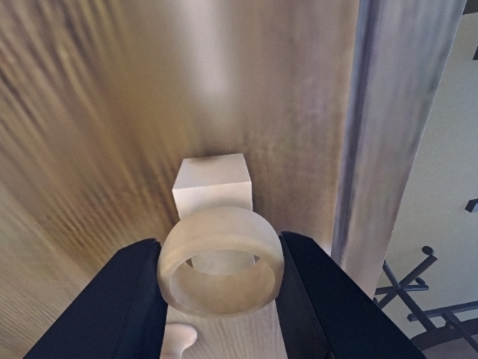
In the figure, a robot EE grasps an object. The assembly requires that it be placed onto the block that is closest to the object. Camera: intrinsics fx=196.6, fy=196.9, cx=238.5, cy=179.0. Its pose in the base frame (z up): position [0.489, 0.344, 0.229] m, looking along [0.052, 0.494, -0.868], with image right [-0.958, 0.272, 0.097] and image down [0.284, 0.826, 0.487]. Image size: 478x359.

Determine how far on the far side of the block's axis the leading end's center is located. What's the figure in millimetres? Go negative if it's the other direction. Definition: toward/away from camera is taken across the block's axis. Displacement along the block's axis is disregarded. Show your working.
Leading end at [223, 247], block at [220, 243]
Gap along the axis ≈ 9.8 mm
Pushed straight on, it lands at [222, 229]
Its miss has a component of 13.5 px towards the camera
Scale that way ≈ 1.69 px/mm
Offset = 13.5 / 1.69 = 8.0 mm
=> -8.0

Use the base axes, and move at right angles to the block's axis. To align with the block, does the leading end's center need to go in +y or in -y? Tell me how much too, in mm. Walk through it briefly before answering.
Move right ≈ -0.8 mm, along [-0.96, 0.29, 0.00]
Move away from the camera ≈ 8.0 mm, along [0.29, 0.96, 0.00]
y: -0.8 × 0.29 + 8.0 × 0.96 = 7.4 mm
=> +y, 7.4 mm

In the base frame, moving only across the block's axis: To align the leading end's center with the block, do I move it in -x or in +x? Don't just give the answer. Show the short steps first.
Move right ≈ -0.8 mm, along [-0.96, 0.29, 0.00]
Move away from the camera ≈ 8.0 mm, along [0.29, 0.96, 0.00]
x: -0.8 × -0.96 + 8.0 × 0.29 = 3.1 mm
=> +x

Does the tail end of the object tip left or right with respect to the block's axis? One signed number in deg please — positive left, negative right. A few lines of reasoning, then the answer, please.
Leading end at [223, 247]
10 mm back along its center line: [223, 271]
If it were straight, that would be at [223, 271]
The difference has a component of 0.5 px left
At about 2.99 px/mm, that's 0.5 / 2.99 = 0.2 mm
Its tail end leans asin(0.2 / 10) = 1° that way, so its leading end points right
=> 1

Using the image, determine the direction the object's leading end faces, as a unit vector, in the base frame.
[-0.02, 0.01, -1.00]

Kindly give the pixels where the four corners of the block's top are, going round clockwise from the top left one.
[171, 189], [253, 181], [255, 280], [197, 287]

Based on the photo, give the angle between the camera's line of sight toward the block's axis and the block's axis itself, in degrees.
47°

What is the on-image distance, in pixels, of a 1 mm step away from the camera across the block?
1.6

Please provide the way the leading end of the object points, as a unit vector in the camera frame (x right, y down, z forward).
[-0.08, -0.49, 0.87]
